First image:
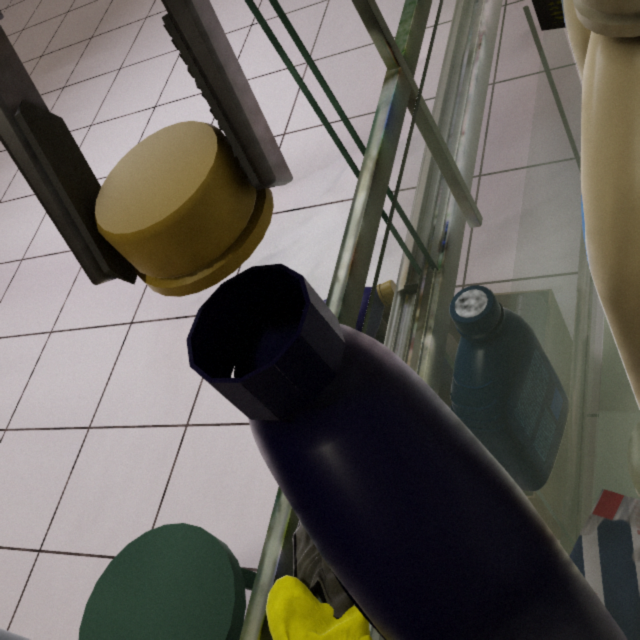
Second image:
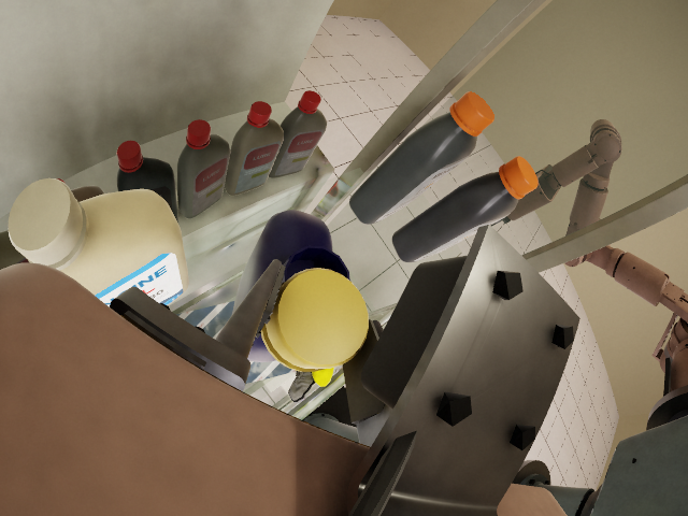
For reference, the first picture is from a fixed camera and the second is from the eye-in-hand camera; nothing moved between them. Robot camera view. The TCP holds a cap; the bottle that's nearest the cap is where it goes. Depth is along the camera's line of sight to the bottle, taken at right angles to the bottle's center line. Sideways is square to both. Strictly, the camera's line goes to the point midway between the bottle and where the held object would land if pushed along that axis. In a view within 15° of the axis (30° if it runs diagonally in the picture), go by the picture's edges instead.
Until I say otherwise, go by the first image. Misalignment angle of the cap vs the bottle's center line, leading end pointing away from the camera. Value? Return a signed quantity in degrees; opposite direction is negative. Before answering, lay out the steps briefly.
If it were straight, the cap would be seen about 56° from end-on
It's seen about 56° from end-on
Its tail end leans 56 - 56 = 0°
=> 0
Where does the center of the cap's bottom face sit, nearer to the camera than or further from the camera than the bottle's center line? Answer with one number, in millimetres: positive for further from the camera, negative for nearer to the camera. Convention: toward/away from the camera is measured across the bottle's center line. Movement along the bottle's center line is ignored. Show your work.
The first image: leading end at (205, 232), bottle at (246, 320)
The second image: leading end at (306, 324), bottle at (318, 278)
Let g be the gap along the axis, d the offset away from the first image's camera, and s the offset to the right in the first image
s ≈ 8.6 mm
In the first image it looks 26.8 mm out along the axis: 0.76 g + 0.65 d - 0.02 s = 26.8
In the second image it looks -18.2 mm out along the axis: 0.45 g - 0.63 d - 0.63 s = -18.2
Solving: g = 11.3 mm, d = 28.3 mm
=> 28.3
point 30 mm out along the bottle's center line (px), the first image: (183, 255)
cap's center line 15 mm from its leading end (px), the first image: (175, 198)
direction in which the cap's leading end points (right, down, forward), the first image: [0.46, 0.55, 0.70]
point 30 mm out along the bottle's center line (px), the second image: (341, 261)
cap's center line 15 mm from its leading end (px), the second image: (317, 319)
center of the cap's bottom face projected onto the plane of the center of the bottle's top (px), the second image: (299, 327)
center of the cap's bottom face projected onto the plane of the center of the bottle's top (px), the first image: (226, 255)
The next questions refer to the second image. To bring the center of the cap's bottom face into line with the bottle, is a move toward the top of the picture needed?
yes
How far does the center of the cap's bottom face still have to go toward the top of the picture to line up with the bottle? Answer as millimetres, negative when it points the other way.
27.8
